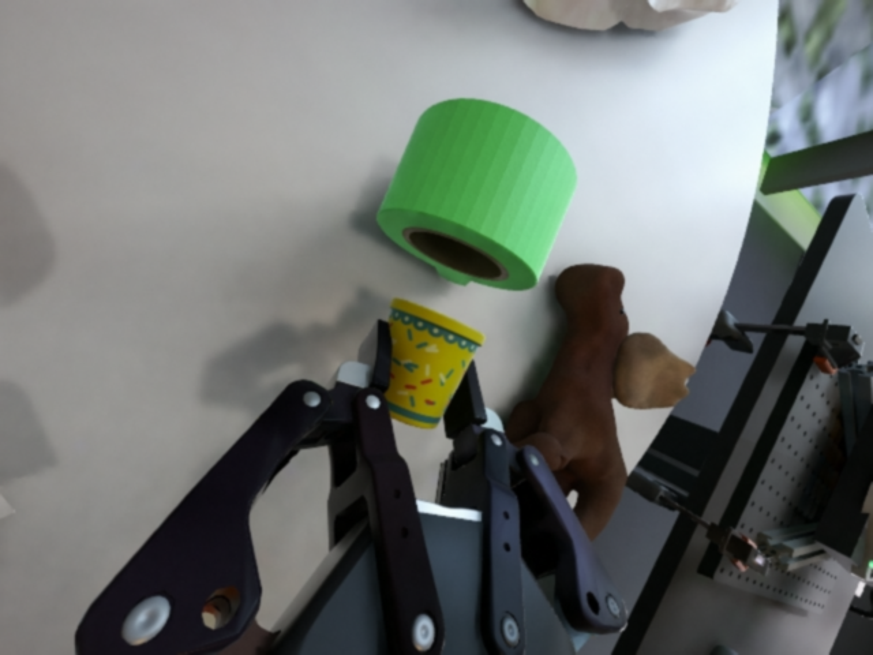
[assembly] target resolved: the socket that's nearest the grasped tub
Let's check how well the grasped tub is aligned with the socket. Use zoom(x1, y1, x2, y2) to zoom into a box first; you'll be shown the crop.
zoom(260, 110, 580, 430)
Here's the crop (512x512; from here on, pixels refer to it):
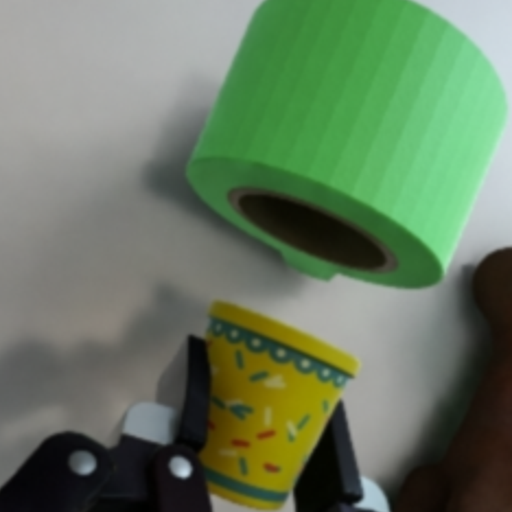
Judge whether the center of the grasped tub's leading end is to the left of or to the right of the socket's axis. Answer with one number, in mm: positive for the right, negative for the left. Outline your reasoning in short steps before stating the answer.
Leading end at x=286, y=332, socket at x=311, y=234
Gap along the axis ≈ 30.9 mm
Pushed straight in, it lands at x=327, y=236
Its miss has a component of 15.3 px to the right
Scale that way ≈ 3.31 px/mm
Offset = 15.3 / 3.31 = 4.6 mm
Final answer: 4.6
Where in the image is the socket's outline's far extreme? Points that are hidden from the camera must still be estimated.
x=305, y=251
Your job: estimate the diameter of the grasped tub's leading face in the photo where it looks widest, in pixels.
162 px
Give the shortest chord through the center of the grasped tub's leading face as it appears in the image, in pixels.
12 px
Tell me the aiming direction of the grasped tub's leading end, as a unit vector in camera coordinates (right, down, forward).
[0.39, -0.92, 0.04]
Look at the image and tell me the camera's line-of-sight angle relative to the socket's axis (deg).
75°
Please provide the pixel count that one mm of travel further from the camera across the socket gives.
0.9
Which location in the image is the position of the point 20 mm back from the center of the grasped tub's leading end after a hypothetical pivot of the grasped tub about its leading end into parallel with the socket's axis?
x=260, y=394
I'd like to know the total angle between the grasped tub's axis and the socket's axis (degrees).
1°
